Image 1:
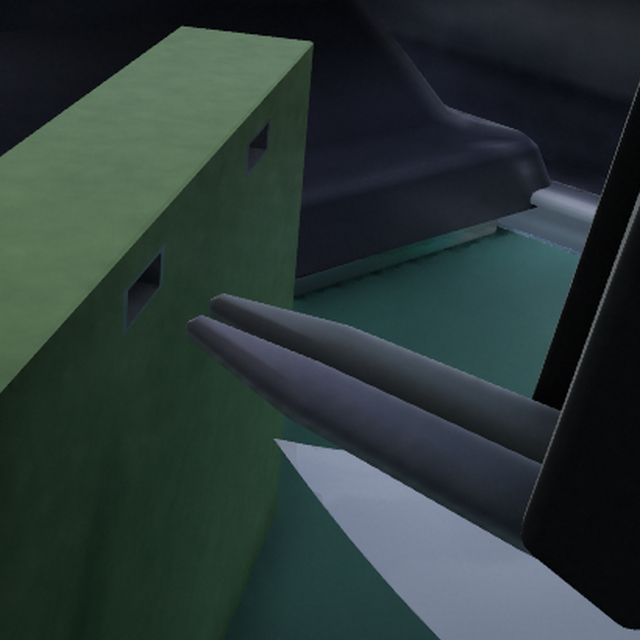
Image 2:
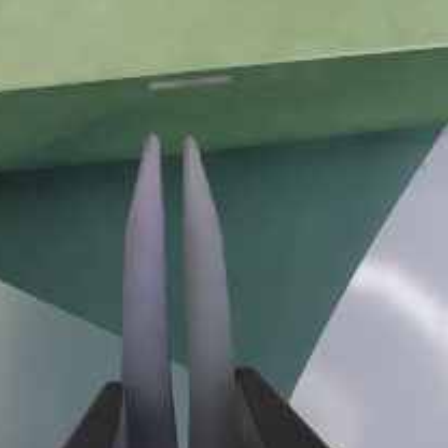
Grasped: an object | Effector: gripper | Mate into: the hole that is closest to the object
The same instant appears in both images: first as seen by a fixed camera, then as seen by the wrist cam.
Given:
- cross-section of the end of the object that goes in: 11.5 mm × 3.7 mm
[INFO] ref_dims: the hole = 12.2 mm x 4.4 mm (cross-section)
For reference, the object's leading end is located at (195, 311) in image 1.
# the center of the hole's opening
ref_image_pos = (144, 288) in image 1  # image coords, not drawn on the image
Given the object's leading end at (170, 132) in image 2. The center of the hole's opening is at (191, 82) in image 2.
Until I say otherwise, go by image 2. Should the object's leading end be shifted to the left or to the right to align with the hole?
Right

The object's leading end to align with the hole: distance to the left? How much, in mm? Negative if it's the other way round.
-3.9

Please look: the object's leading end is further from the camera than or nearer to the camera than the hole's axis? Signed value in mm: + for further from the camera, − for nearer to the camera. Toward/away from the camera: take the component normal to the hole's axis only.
-0.2

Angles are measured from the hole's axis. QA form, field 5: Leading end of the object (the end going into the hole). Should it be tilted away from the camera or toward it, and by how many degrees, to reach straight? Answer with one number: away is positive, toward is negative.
16°

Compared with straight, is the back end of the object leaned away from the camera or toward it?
Away from the camera

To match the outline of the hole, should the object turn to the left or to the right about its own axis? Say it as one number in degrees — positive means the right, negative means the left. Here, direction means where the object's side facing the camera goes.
8

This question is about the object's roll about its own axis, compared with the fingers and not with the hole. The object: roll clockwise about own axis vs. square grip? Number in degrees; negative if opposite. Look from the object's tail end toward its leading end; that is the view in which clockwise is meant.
-7
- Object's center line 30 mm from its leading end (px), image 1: (448, 433)
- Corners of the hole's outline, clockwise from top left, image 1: (161, 251), (159, 286), (126, 328), (127, 291)
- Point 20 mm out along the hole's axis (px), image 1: (318, 315)
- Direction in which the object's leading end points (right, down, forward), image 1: [-0.90, -0.41, 0.15]
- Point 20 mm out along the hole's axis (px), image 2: (207, 218)
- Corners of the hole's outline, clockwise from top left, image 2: (149, 83), (233, 74), (230, 81), (150, 89)
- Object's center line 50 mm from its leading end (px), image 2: (181, 433)
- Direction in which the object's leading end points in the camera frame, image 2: [-0.03, -1.00, -0.08]
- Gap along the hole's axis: 7.1 mm
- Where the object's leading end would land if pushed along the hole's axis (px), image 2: (164, 85)
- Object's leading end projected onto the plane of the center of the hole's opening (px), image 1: (133, 301)
